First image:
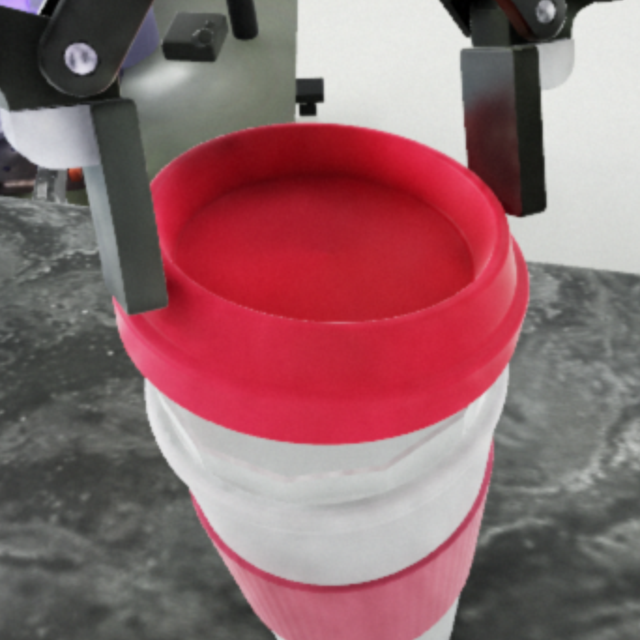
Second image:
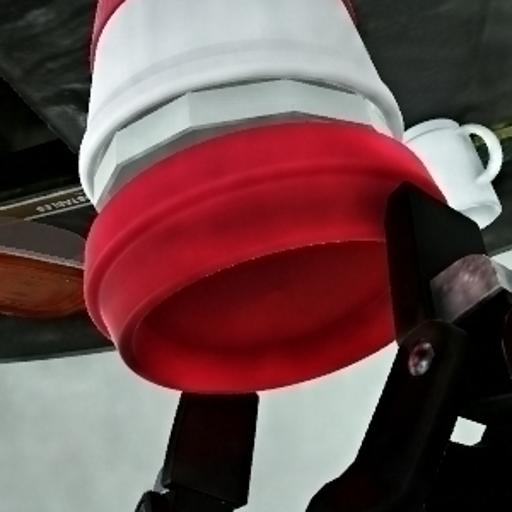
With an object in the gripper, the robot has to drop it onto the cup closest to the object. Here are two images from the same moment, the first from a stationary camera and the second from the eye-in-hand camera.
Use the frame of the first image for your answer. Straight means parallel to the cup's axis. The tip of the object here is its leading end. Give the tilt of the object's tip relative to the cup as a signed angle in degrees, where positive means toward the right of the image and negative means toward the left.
-9°
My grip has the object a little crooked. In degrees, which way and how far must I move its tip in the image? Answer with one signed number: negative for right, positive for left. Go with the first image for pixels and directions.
-9°
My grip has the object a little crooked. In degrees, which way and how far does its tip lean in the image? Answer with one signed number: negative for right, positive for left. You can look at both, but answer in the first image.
9°
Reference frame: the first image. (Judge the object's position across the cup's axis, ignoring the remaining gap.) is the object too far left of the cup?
no
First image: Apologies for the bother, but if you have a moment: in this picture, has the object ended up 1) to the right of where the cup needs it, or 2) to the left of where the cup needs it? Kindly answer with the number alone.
1
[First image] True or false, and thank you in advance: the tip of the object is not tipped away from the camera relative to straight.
True
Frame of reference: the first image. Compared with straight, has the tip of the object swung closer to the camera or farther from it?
closer
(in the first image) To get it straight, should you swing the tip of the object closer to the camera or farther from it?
farther
